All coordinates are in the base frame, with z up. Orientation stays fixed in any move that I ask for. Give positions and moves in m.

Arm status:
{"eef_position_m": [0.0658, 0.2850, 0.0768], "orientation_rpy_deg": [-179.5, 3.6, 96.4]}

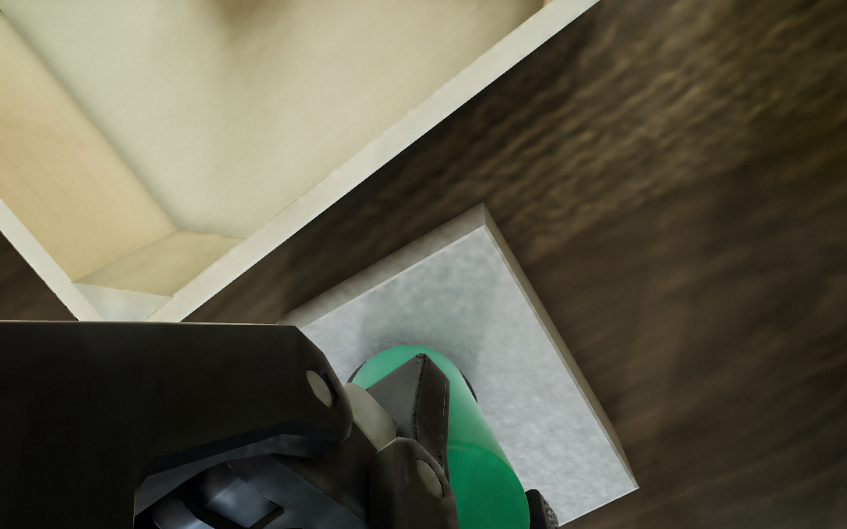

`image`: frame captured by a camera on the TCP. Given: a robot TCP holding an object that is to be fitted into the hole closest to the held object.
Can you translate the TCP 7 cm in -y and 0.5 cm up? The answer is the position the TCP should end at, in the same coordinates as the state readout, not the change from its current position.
[0.0658, 0.2150, 0.0818]
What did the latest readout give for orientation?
[-179.5, 3.6, 96.4]
